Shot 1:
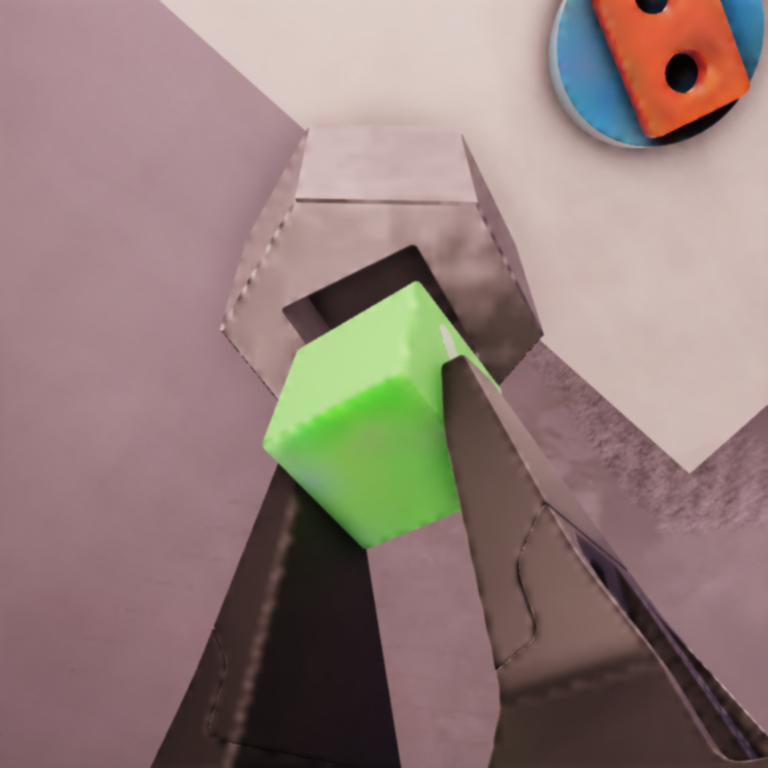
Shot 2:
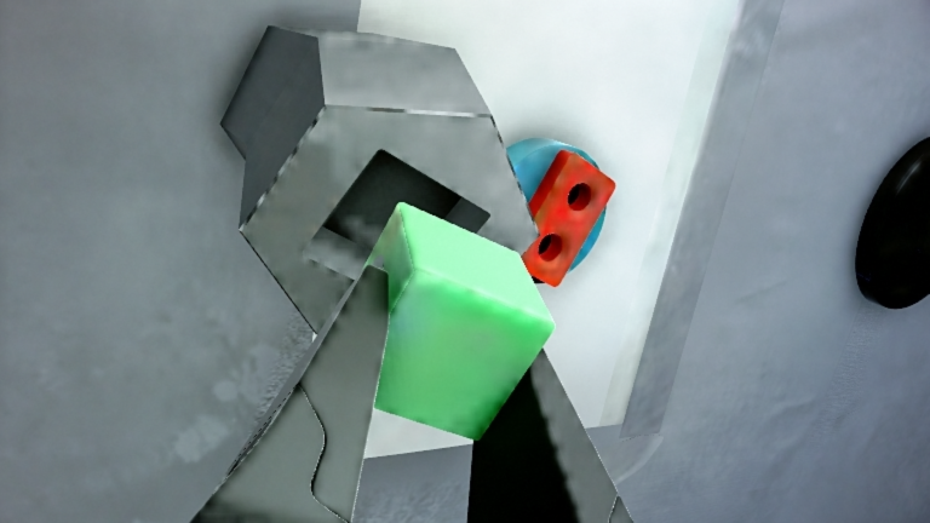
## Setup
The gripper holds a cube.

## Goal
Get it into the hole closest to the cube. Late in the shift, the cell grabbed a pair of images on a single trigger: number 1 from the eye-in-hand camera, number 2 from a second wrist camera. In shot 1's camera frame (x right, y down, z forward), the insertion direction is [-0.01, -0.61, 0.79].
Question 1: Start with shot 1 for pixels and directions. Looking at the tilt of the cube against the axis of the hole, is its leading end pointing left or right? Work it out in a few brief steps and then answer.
Leading end at [399, 369]
20 mm back along its center line: [386, 440]
If it were straight, that would be at [402, 443]
The difference has a component of 15.7 px left
At about 6.24 px/mm, that's 15.7 / 6.24 = 2.5 mm
Its tail end leans asin(2.5 / 20) = 7° that way, so its leading end points right
Answer: Right
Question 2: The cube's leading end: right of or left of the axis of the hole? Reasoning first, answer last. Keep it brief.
Leading end at [399, 369], hole at [382, 333]
Gap along the axis ≈ 16.6 mm
Pushed straight in, it lands at [397, 319]
Its miss has a component of 14.9 px right
Scale that way ≈ 5.0 px/mm
Offset = 14.9 / 5.0 = 3.0 mm
Answer: Right
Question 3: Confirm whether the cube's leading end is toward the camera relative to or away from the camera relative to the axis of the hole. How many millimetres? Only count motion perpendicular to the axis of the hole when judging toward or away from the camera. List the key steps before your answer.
Shot 1: leading end at [399, 369], hole at [382, 333]
Shot 2: leading end at [428, 282], hole at [397, 234]
Let g be the gap along the axis, d the offset away from shot 1's camera, and s the offset to the right in shot 1
s ≈ 3.0 mm
In shot 1 it looks 6.5 mm out along the axis: 0.56 g + 0.83 d - 0.01 s = 6.5
In shot 2 it looks 3.9 mm across the axis (right is positive): -0.96 d + 0.29 s = 3.9
Solving: g = 16.3 mm, d = -3.2 mm
Answer: Toward, 3.2 mm
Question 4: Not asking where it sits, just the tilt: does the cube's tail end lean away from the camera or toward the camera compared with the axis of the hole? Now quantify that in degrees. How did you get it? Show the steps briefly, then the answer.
If it were straight, the cube would be seen about 36° from end-on
It's seen about 35° from end-on
Its tail end leans 36 - 35 = 1° toward the camera, so its leading end points away from the camera
Answer: Toward, 1°
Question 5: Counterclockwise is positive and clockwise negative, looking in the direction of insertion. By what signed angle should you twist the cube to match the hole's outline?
-8°
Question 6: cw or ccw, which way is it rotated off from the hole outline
ccw
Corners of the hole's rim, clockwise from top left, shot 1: [279, 309], [415, 242], [480, 357], [355, 411]
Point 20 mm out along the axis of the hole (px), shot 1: [383, 395]
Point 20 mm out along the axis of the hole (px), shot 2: [410, 290]
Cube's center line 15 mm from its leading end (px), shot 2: [439, 323]
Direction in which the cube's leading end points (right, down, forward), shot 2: [-0.17, -0.46, 0.87]
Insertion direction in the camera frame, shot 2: [-0.20, -0.57, 0.80]
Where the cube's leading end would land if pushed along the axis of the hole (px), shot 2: [416, 237]
